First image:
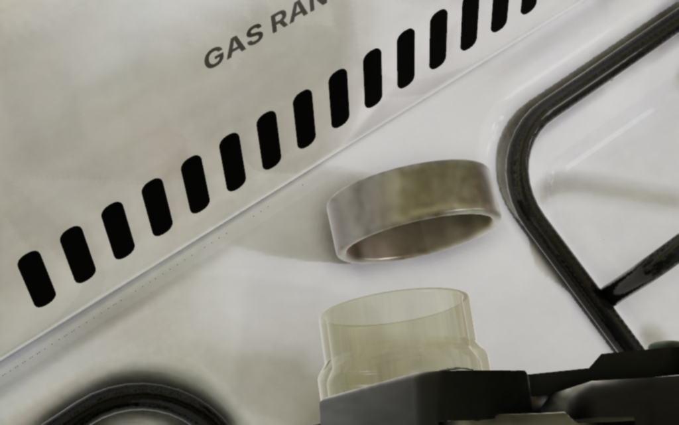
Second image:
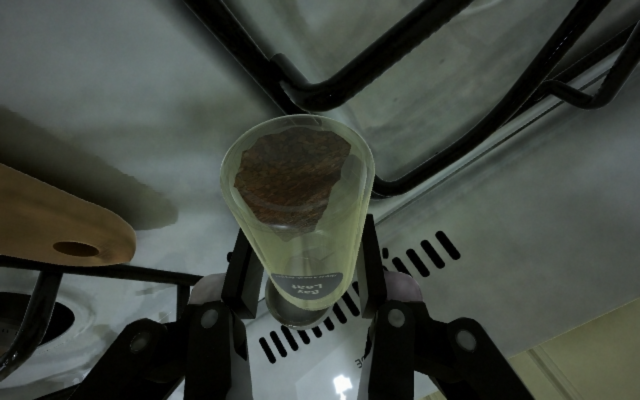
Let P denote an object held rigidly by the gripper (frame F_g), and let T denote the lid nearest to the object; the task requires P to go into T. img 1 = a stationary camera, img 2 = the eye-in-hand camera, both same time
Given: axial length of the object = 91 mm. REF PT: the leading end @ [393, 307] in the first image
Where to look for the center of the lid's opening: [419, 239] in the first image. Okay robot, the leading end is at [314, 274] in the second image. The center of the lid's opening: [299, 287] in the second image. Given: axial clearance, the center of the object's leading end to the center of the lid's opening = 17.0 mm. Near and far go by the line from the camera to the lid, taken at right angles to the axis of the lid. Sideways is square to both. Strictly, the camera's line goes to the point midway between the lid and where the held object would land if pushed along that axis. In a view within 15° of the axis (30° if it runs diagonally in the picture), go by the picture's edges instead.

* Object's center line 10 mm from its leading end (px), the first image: [399, 346]
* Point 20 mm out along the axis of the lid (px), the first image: [437, 314]
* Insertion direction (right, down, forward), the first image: [-0.21, -0.94, 0.25]
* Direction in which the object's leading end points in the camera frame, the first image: [-0.14, -0.95, 0.29]
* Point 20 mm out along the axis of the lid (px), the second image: [292, 277]
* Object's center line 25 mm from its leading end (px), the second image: [311, 256]
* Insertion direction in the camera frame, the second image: [0.12, 0.57, 0.81]
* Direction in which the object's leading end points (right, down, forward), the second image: [0.04, 0.58, 0.81]
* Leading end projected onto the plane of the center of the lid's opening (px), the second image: [317, 283]
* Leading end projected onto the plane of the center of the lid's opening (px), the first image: [379, 242]
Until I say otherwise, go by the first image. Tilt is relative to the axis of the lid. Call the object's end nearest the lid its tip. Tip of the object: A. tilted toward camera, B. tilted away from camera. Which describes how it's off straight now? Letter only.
B
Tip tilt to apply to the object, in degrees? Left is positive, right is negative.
+4.0°
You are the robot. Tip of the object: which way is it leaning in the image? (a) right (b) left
a
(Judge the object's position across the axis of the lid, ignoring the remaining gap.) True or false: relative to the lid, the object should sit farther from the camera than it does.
True
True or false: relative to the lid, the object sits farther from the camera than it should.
False
